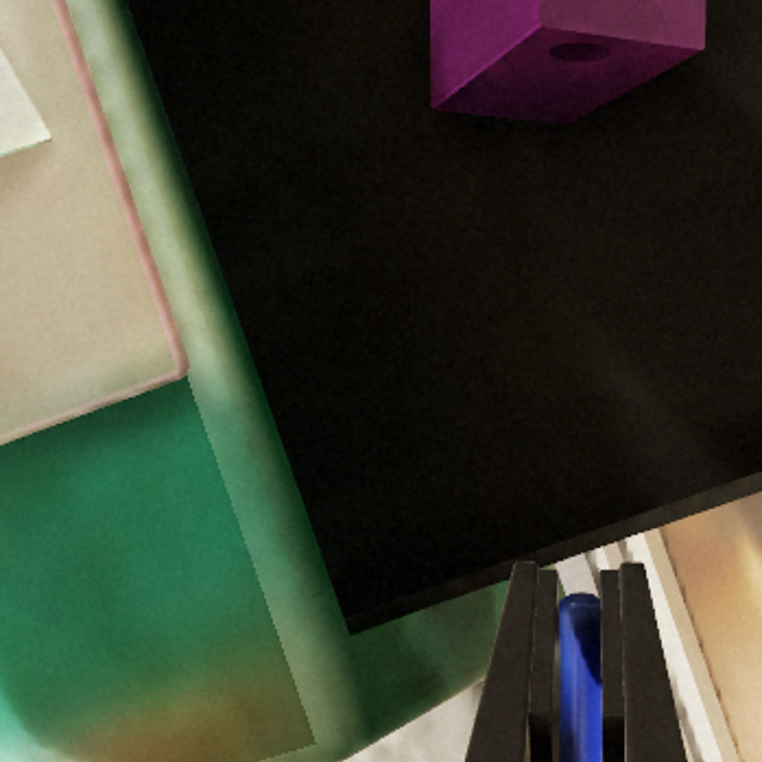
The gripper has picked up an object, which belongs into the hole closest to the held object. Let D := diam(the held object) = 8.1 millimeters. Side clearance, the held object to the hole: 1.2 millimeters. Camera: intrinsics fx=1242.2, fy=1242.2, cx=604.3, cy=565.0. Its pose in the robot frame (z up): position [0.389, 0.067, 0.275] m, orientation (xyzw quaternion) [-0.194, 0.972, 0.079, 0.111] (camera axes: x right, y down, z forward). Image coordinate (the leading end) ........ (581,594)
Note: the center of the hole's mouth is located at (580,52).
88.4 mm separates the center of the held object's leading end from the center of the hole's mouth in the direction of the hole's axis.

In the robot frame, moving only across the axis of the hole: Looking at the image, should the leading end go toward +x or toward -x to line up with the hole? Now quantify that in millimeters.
+x, 1.0 mm
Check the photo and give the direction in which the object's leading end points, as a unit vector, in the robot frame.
[0.34, -0.94, 0.04]
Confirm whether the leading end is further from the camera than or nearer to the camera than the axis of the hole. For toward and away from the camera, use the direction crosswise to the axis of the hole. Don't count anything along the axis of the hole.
nearer
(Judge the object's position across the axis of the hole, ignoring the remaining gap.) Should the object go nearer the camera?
No
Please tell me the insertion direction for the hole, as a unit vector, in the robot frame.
[0.37, -0.93, 0.00]
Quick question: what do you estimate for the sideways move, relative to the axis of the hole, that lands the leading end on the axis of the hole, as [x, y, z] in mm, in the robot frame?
[1.0, 0.4, -2.9]
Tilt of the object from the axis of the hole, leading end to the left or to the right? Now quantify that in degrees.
right, 1°
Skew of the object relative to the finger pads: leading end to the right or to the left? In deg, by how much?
right, 1°
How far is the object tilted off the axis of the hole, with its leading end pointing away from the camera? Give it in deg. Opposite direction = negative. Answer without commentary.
-3
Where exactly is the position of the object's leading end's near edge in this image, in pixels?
(581,598)
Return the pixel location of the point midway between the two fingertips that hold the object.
(580,625)
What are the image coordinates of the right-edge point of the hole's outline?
(613,52)
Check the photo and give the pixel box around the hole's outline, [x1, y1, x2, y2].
[548, 42, 612, 61]
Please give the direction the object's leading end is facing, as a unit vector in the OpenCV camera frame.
[0.02, -0.99, -0.16]
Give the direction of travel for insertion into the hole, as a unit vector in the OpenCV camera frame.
[0.00, -0.99, -0.11]
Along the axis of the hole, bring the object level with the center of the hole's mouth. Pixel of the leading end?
(582,46)
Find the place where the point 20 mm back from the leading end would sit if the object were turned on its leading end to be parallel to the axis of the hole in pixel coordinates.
(581,711)
